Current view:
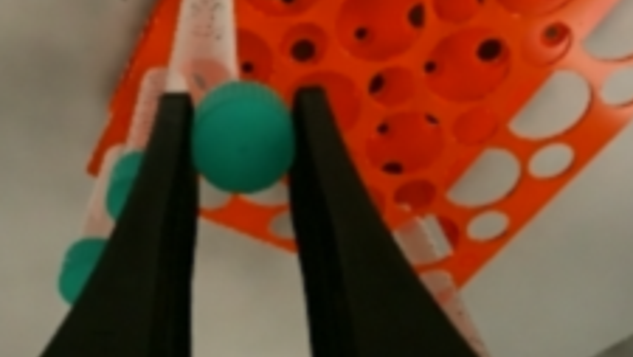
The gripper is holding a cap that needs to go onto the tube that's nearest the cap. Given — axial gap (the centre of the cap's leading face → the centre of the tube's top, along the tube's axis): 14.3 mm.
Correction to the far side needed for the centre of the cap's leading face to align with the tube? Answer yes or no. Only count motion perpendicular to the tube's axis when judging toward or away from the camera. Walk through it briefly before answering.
Leading end at (241, 128), tube at (202, 88)
Gap along the axis ≈ 14.3 mm
Pushed straight on, it lands at (239, 95)
Its miss has a component of 7.2 px to the far side
Scale that way ≈ 3.8 px/mm
Offset = 7.2 / 3.8 = 1.9 mm
Answer: No
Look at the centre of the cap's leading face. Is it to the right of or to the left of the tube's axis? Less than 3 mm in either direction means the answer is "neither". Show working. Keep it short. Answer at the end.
Leading end at (241, 128), tube at (202, 88)
Gap along the axis ≈ 14.3 mm
Pushed straight on, it lands at (239, 95)
Its miss has a component of 37.6 px right
Scale that way ≈ 4.34 px/mm
Offset = 37.6 / 4.34 = 8.7 mm
Answer: Right
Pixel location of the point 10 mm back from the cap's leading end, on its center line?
(242, 147)
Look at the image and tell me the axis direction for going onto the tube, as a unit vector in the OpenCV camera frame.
[0.02, -0.48, 0.87]
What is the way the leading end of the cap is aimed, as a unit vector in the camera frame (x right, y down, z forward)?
[0.05, -0.31, 0.95]
